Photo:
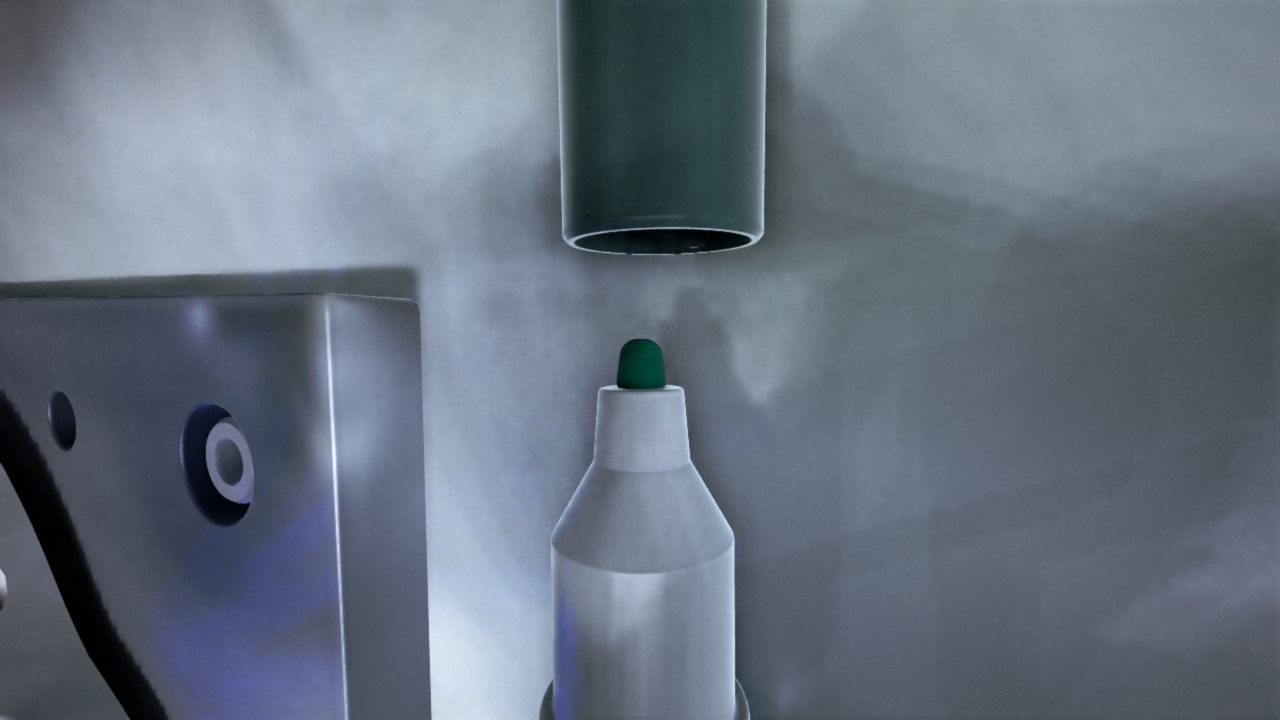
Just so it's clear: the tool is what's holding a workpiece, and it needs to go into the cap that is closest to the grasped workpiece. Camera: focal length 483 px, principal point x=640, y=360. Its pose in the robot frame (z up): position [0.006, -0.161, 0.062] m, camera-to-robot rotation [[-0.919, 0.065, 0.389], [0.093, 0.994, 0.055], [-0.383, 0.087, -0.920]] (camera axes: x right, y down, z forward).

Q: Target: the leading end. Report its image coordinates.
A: x=640, y=338
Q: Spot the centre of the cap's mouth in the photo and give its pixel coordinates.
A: x=662, y=243
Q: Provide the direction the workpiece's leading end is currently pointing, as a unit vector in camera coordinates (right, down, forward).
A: [-0.01, -1.00, -0.02]
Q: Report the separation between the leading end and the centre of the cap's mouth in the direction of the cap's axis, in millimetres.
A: 8.1 mm
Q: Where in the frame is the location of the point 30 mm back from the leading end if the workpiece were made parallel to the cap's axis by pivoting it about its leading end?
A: x=643, y=677
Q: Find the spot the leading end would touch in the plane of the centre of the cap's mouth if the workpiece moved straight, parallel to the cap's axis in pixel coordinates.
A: x=639, y=238
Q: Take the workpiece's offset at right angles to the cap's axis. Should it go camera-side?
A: No.
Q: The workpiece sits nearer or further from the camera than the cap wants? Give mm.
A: Nearer, 3.0 mm.
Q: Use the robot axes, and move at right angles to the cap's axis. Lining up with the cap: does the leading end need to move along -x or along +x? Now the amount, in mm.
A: -x, 0.7 mm
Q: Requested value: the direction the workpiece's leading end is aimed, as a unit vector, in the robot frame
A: [-0.07, -1.00, -0.06]
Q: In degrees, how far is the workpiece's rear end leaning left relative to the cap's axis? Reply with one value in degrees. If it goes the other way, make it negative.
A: 0
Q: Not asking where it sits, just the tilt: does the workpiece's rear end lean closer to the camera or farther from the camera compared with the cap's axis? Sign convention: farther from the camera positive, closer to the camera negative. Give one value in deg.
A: -4
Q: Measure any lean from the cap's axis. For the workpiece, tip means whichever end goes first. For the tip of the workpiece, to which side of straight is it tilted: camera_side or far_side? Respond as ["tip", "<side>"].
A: ["tip", "far_side"]
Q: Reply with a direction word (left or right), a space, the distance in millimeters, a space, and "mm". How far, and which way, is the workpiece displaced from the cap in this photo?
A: left 1.9 mm
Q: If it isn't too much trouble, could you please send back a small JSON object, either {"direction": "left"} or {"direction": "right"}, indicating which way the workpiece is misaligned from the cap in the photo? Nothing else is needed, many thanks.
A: {"direction": "left"}
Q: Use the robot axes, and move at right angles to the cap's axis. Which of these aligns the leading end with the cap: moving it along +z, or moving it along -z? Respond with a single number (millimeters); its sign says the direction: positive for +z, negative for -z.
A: -3.4
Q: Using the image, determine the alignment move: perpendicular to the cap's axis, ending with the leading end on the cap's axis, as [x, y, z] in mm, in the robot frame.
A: [-0.7, 0.0, -3.4]
